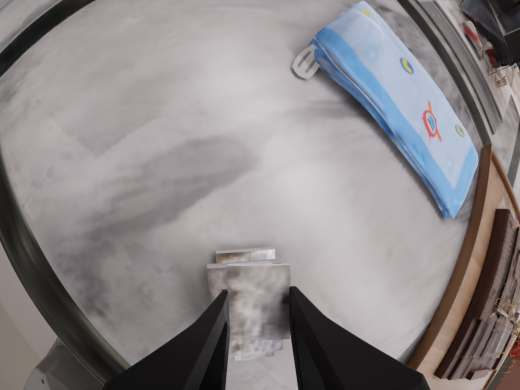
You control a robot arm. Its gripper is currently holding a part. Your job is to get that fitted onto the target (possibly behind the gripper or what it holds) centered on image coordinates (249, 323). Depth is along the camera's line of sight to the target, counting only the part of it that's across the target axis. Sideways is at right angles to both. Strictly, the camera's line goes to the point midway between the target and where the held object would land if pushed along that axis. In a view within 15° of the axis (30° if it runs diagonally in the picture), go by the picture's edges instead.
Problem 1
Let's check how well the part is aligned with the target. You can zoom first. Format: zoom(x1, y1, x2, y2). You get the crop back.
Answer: zoom(110, 130, 360, 380)
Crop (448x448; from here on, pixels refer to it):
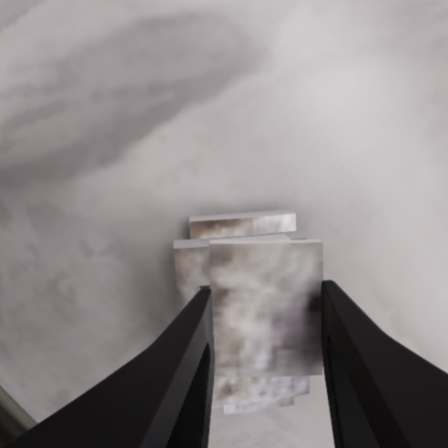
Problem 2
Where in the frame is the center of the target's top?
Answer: [250, 346]
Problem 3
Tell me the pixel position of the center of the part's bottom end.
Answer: [266, 305]
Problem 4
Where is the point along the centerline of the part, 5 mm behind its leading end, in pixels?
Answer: [266, 309]
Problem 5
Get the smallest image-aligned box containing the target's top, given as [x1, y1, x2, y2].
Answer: [198, 276, 295, 407]
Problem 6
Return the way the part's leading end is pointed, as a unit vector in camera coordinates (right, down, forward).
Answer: [0.00, 0.19, 0.98]
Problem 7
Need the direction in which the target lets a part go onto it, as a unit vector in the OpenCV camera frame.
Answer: [-0.21, 0.04, 0.98]
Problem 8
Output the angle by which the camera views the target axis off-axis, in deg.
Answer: 31
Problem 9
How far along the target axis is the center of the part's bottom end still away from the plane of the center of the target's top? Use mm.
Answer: 26 mm
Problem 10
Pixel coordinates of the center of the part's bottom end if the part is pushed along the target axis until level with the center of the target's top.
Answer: [250, 275]
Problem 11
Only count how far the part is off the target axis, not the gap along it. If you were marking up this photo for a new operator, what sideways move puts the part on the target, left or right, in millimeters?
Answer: Left, 10 mm
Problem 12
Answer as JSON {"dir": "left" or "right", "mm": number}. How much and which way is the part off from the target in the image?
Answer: {"dir": "right", "mm": 10}
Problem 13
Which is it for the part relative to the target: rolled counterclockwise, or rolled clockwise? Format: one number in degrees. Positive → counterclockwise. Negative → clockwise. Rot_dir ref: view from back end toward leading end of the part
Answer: -3
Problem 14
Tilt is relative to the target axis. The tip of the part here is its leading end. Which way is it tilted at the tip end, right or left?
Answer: right
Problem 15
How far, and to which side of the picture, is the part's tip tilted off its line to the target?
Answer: 8° to the right
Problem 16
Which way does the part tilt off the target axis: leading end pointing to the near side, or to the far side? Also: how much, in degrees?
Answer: 13° to the far side
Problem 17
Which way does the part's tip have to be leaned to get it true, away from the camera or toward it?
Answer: Toward
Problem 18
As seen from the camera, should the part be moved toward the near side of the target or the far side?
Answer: far
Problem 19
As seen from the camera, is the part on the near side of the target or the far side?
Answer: near
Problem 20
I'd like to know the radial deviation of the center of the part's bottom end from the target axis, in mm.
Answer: 28
